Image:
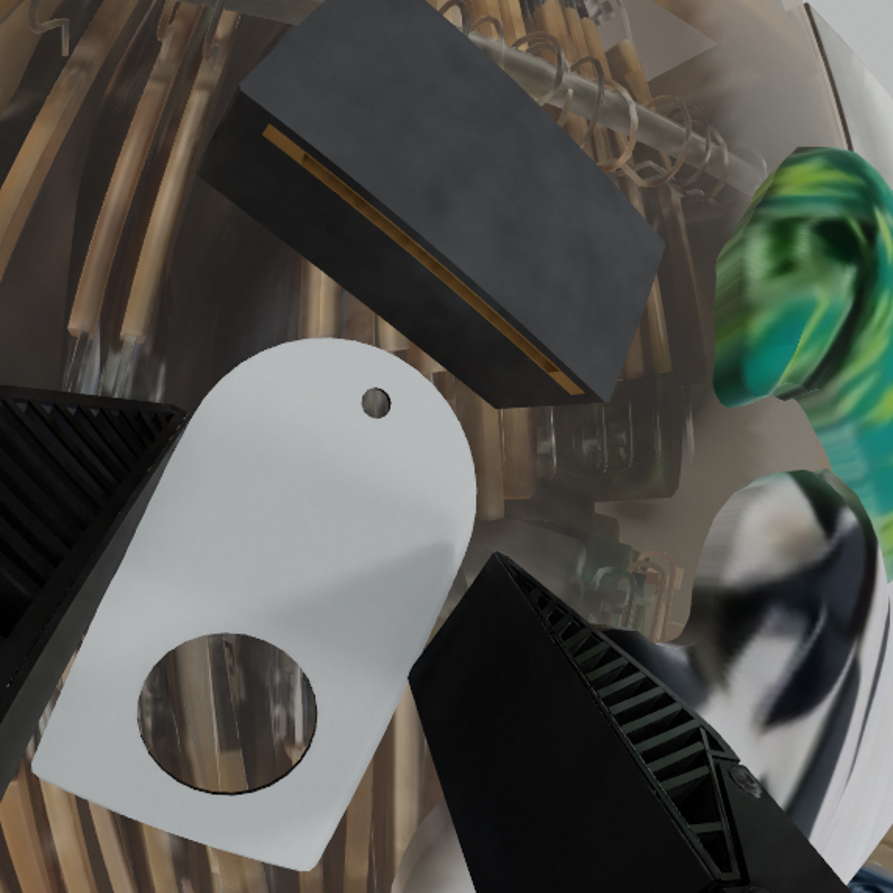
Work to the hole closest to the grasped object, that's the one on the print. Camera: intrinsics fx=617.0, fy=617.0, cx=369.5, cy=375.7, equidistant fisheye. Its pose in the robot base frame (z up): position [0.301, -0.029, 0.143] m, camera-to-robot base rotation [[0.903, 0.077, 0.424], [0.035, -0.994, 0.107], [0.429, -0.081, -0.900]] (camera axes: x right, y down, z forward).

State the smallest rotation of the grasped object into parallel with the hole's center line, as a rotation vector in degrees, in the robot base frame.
[1, -1, -5]
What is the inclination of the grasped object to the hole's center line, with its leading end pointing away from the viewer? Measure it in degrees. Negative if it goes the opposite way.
-0.4
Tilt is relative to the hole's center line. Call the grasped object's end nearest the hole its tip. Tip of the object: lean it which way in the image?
Right
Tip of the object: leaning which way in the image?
Left
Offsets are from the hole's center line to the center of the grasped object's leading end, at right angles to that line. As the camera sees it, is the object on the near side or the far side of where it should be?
the far side
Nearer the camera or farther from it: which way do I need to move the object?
Nearer the camera.
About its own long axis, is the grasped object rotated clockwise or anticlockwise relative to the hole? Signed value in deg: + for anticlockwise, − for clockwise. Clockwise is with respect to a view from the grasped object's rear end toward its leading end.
9.3
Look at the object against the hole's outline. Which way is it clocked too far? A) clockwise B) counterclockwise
B
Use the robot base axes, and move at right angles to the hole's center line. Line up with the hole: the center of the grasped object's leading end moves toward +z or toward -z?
+z
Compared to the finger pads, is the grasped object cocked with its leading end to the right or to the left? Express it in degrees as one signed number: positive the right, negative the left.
1.0
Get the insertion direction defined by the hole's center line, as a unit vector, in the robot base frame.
[0.50, 0.86, 0.00]
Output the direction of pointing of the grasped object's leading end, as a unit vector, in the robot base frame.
[0.43, 0.90, -0.02]
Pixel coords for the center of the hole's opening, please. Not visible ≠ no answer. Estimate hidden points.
[440, 271]
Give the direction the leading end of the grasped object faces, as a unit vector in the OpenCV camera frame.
[0.41, -0.86, 0.30]
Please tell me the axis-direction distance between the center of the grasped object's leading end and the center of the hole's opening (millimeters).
8.5
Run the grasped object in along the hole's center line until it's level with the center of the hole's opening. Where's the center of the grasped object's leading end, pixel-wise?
[419, 318]
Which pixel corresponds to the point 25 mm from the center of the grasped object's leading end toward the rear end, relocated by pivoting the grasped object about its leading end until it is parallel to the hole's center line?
[320, 487]
